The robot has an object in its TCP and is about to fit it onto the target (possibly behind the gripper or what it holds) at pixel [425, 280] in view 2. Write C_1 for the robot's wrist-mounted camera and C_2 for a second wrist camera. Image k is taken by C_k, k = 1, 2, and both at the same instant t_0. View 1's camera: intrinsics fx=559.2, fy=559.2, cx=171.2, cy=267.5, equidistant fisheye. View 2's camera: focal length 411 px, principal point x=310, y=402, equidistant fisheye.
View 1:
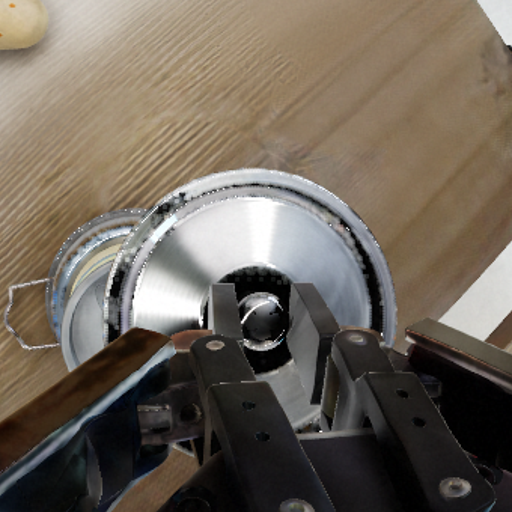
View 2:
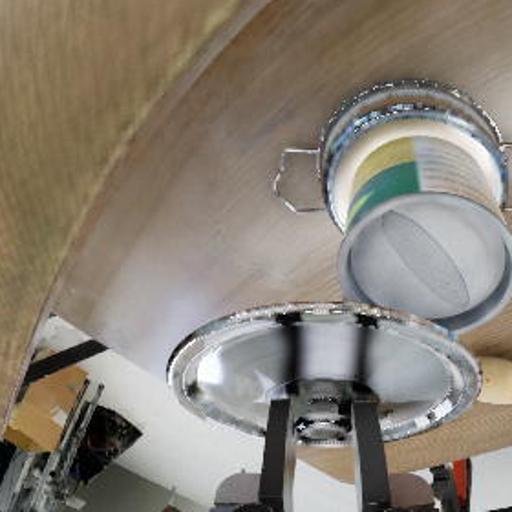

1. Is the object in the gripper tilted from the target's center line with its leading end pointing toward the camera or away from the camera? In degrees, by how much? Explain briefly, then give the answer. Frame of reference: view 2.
Leading end at x=324, y=390
10 mm back along its center line: x=324, y=419
If it were straight, that would be at x=320, y=417
The difference has a component of 3.1 px away from the camera
At about 1.71 px/mm, that's 3.1 / 1.71 = 1.8 mm
Its back end leans asin(1.8 / 10) = 10° that way, so its leading end points toward the camera
=> toward, 10 degrees
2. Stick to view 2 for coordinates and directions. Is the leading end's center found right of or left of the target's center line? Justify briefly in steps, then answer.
Leading end at x=324, y=390, target at x=425, y=280
Gap along the axis ≈ 40.9 mm
Pushed straight on, it lands at x=337, y=302
Its miss has a component of 86.7 px left
Scale that way ≈ 2.74 px/mm
Offset = 86.7 / 2.74 = 31.6 mm
=> left
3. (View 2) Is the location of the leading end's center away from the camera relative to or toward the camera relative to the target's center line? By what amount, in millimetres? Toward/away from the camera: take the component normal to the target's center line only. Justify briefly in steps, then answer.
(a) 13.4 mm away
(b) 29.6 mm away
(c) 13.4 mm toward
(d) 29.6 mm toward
View 2: leading end at x=324, y=390, target at x=425, y=280
View 1: leading end at x=254, y=319, target at x=147, y=332
Let g be the gap along the axis, d the offset away from view 2's camera, and s the offset to the right in view 2
s ≈ -31.7 mm
In view 2 it looks 32.0 mm out along the axis: 0.64 g + 0.76 d + 0.13 s = 32.0
In view 1 it looks 7.1 mm out along the axis: 0.27 g - 0.93 d - 0.27 s = 7.1
Solving: g = 40.6 mm, d = 13.4 mm
=> a
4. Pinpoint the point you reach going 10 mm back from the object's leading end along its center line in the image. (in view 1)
x=259, y=320
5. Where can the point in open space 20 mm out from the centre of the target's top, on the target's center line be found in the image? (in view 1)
x=152, y=347
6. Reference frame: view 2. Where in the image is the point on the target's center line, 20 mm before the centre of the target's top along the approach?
x=428, y=319
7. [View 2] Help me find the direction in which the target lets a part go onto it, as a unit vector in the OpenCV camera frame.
[0.14, -0.83, 0.54]
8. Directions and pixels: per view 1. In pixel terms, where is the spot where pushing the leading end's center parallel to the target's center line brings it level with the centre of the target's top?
x=226, y=295
